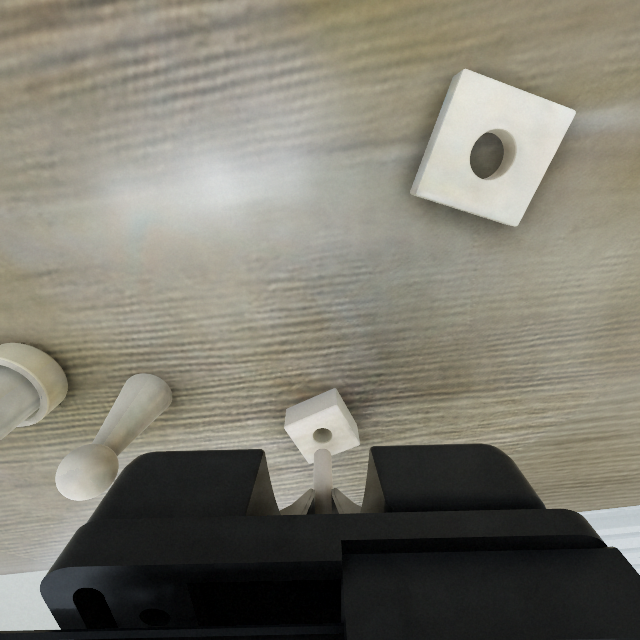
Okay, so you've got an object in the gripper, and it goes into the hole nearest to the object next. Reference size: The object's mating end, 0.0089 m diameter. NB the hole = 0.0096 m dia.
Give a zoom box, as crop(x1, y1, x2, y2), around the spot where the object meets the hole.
crop(250, 390, 380, 520)
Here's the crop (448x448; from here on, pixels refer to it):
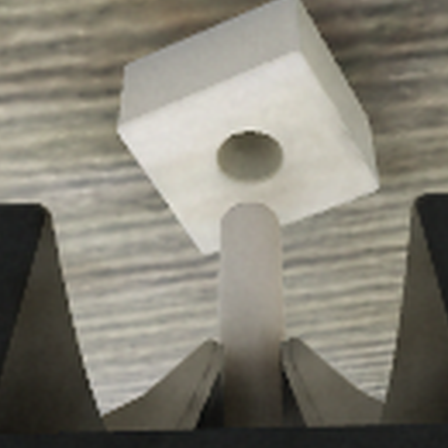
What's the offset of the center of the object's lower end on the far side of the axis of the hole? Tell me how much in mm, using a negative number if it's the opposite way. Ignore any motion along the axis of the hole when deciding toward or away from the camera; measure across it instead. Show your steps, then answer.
Leading end at (249, 222), hole at (250, 159)
Gap along the axis ≈ 4.8 mm
Pushed straight in, it lands at (249, 198)
Its miss has a component of 38.8 px away from the camera
Scale that way ≈ 5.16 px/mm
Offset = 38.8 / 5.16 = 7.5 mm
Final answer: 7.5
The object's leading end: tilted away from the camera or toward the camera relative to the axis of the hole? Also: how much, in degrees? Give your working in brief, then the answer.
If it were straight, the object would be seen about 46° from end-on
It's seen about 46° from end-on
Its back end leans 46 - 46 = 0°
Final answer: 0 degrees
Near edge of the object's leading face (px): (249, 199)
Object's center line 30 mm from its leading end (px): (251, 412)
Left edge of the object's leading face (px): (219, 223)
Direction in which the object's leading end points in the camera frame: [0.00, -0.40, 0.92]
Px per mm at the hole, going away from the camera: 5.3
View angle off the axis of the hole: 43 degrees
